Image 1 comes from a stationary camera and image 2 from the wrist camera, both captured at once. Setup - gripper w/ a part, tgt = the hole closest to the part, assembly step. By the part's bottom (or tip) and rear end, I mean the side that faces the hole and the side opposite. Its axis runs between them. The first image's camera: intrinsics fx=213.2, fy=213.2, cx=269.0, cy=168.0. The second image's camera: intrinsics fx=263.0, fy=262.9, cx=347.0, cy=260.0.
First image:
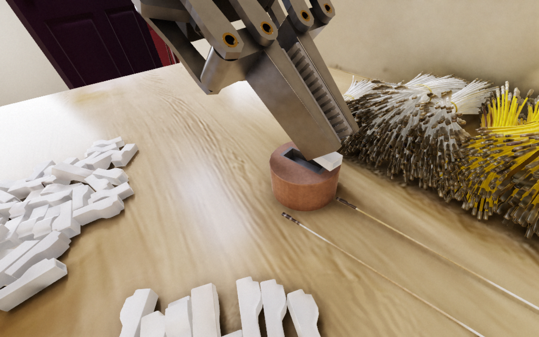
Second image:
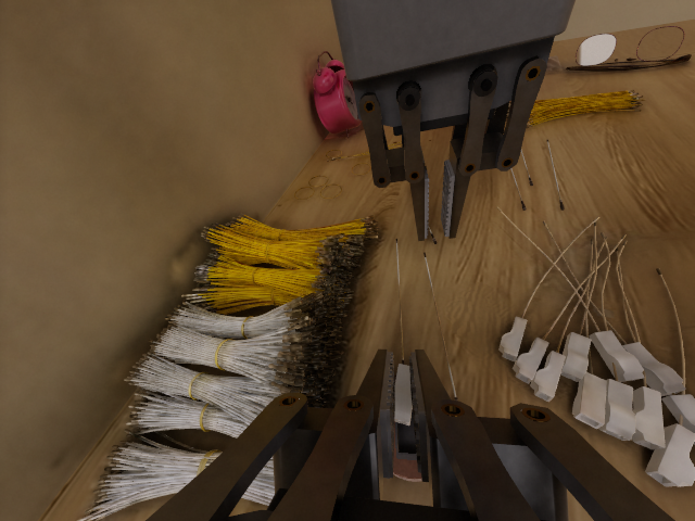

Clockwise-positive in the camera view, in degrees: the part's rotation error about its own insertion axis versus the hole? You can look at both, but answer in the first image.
12°
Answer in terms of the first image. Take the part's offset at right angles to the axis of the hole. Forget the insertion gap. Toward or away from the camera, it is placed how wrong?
Too much toward the camera
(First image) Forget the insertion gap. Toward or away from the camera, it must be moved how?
Away from the camera
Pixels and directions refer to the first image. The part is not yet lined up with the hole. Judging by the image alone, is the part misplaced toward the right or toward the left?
Toward the right
